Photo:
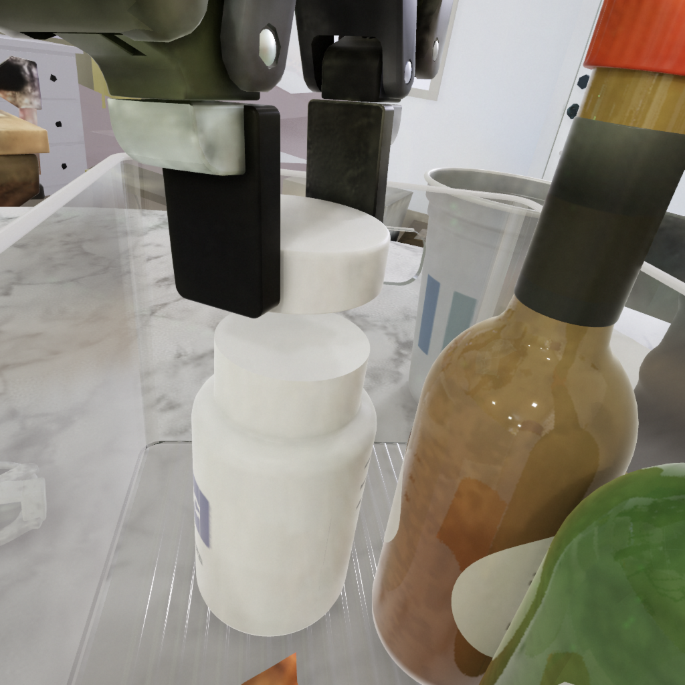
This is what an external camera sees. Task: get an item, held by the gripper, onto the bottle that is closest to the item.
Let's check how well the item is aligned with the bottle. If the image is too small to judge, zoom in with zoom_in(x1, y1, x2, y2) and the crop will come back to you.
zoom_in(160, 160, 440, 440)
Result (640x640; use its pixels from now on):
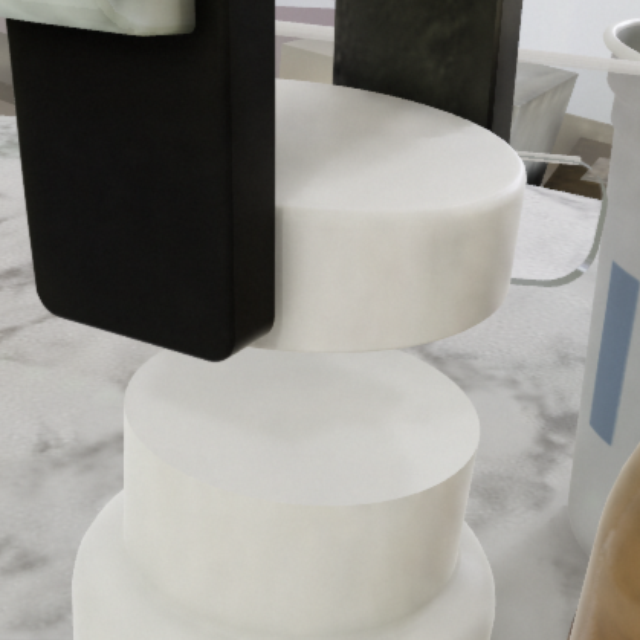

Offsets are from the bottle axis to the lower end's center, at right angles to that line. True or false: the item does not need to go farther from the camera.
True

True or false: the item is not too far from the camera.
False

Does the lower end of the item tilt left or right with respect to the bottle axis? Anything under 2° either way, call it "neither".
neither
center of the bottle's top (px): [306, 403]
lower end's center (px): [295, 257]
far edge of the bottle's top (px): [312, 327]
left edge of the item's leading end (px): [73, 235]
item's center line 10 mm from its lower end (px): [302, 168]
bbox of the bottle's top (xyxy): [123, 326, 480, 504]
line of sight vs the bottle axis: 61°
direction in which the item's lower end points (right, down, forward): [-0.13, 0.86, 0.49]
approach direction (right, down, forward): [-0.13, 0.86, 0.49]
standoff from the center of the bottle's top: 17.0 mm
